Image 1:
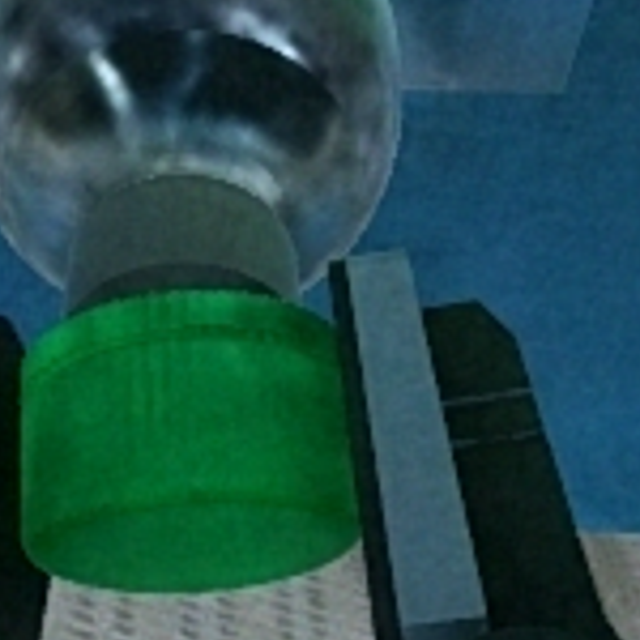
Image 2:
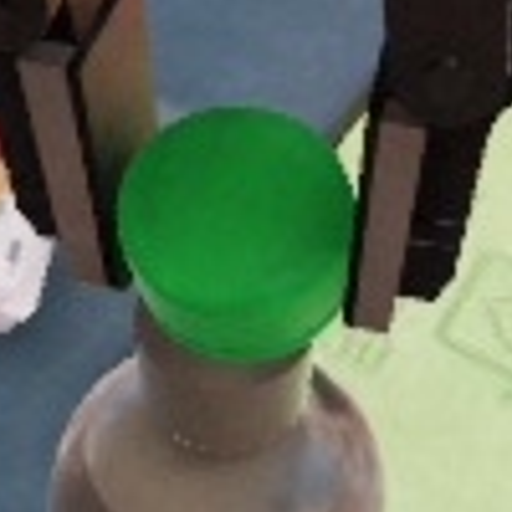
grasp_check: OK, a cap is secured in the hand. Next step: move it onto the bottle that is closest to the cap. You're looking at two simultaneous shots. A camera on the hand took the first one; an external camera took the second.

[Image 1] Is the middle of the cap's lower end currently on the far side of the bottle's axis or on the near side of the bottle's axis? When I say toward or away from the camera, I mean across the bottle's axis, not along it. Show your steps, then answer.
Image 1: leading end at (186, 368), bottle at (183, 360)
Image 2: leading end at (247, 260), bottle at (227, 317)
Let g be the gap along the axis, d the offset away from image 1's camera, and s the offset to the right in image 1
s ≈ 0.3 mm
In image 1 it looks 0.8 mm out along the axis: 0.69 g + 0.73 d = 0.8
In image 2 it looks 8.1 mm out along the axis: 0.65 g - 0.69 d - 0.33 s = 8.1
Solving: g = 6.9 mm, d = -5.4 mm
Final answer: Near side
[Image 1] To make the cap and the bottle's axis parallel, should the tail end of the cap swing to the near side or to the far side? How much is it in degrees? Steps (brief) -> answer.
Leading end at (186, 368)
10 mm back along its center line: (192, 469)
If it were straight, that would be at (186, 448)
The difference has a component of 26.4 px to the far side
At about 7.6 px/mm, that's 26.4 / 7.6 = 3.5 mm
Its tail end leans asin(3.5 / 10) = 20° that way, so its leading end points to the near side
Final answer: 20° to the near side
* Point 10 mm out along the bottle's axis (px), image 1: (183, 433)
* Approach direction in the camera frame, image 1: [-0.02, -0.64, 0.77]
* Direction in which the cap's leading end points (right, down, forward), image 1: [-0.06, -0.87, 0.49]
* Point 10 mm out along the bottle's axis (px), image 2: (228, 269)
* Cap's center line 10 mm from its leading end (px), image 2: (241, 229)
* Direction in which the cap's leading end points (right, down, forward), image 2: [-0.08, 0.32, 0.95]
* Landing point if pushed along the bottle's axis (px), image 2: (246, 293)
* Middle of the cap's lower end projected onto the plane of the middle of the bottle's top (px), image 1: (186, 320)
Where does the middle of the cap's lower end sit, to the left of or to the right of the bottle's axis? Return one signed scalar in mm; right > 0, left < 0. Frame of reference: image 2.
+2.6
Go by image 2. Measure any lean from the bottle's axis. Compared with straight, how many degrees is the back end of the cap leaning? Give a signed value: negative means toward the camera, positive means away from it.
-20°
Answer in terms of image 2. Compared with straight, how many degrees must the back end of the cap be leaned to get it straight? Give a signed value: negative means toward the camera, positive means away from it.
+20°
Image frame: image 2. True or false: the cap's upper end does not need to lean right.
false
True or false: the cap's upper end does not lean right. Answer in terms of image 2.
true
